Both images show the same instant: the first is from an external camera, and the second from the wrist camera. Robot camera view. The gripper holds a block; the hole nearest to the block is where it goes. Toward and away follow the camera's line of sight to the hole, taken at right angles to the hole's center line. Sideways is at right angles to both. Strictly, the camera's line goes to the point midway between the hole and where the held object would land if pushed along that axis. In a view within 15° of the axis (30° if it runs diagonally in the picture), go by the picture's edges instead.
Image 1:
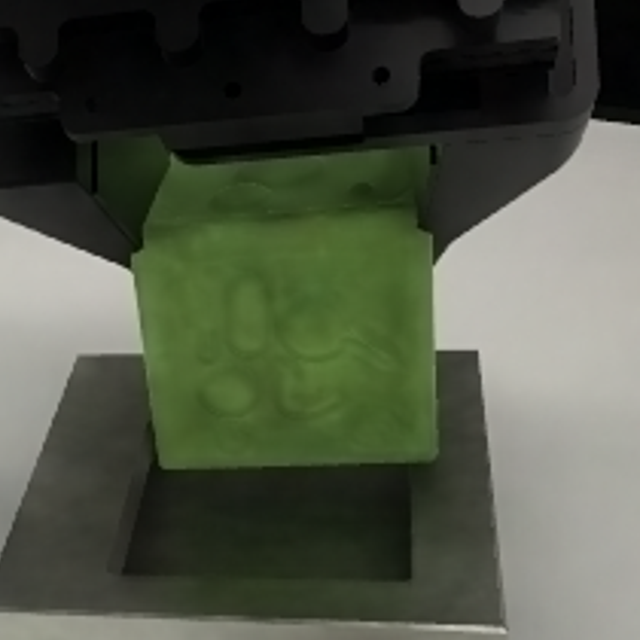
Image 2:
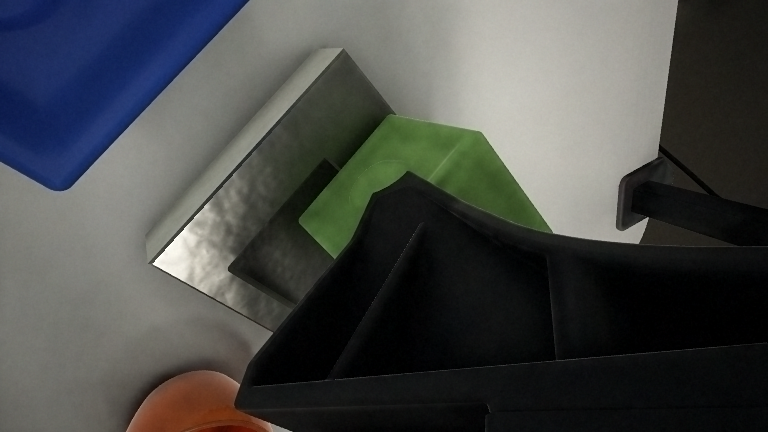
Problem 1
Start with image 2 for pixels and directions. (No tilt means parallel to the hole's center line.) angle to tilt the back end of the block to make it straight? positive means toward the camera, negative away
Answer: -2°
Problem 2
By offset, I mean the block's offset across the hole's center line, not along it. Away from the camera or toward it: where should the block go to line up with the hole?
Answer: Toward it
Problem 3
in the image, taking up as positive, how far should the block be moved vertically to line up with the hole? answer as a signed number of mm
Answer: -28.9 mm
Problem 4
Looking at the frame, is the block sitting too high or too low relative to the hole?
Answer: Too high
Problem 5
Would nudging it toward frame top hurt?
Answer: Yes
